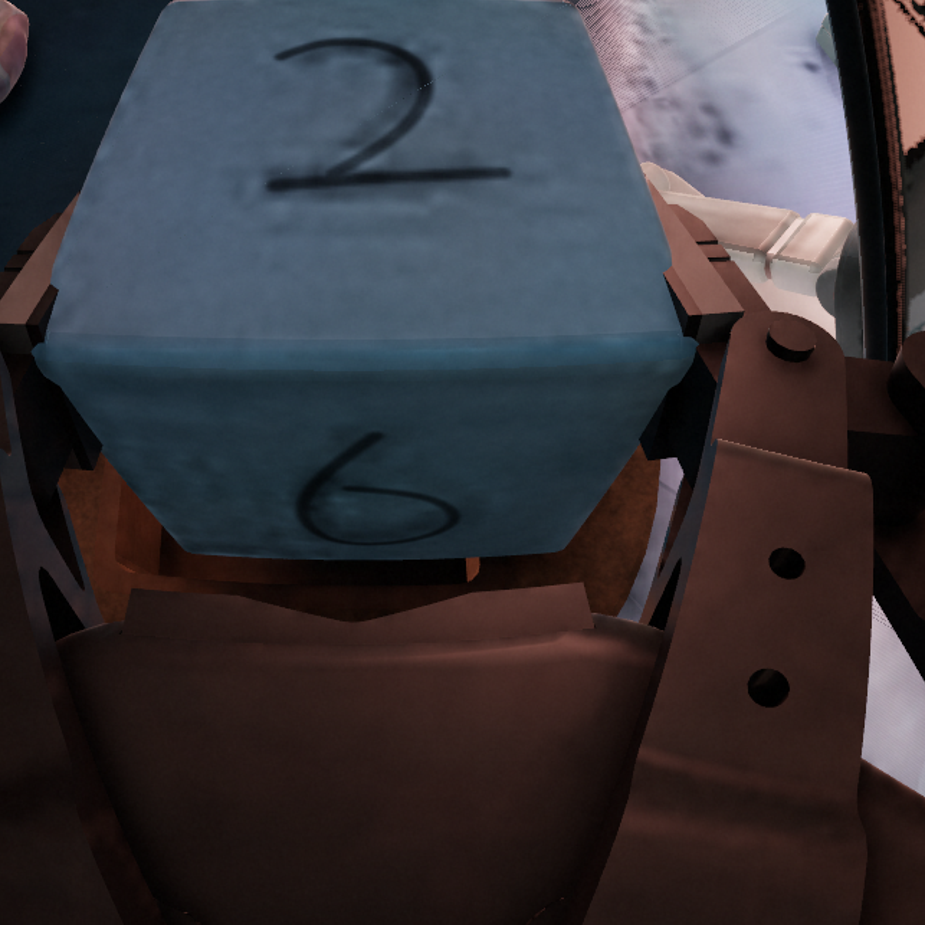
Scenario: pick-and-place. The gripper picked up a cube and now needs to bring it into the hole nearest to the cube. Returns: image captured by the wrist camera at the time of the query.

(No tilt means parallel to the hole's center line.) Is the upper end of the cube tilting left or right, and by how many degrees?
Right, 2 degrees
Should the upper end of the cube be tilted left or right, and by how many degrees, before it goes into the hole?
Left, 2 degrees
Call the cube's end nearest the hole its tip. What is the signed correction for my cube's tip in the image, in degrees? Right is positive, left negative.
2°
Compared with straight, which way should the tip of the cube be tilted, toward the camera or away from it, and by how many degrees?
Away from the camera, 6°
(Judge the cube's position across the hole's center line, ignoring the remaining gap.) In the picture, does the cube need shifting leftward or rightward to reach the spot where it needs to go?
It needs shifting leftward.
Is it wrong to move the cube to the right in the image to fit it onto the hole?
Yes
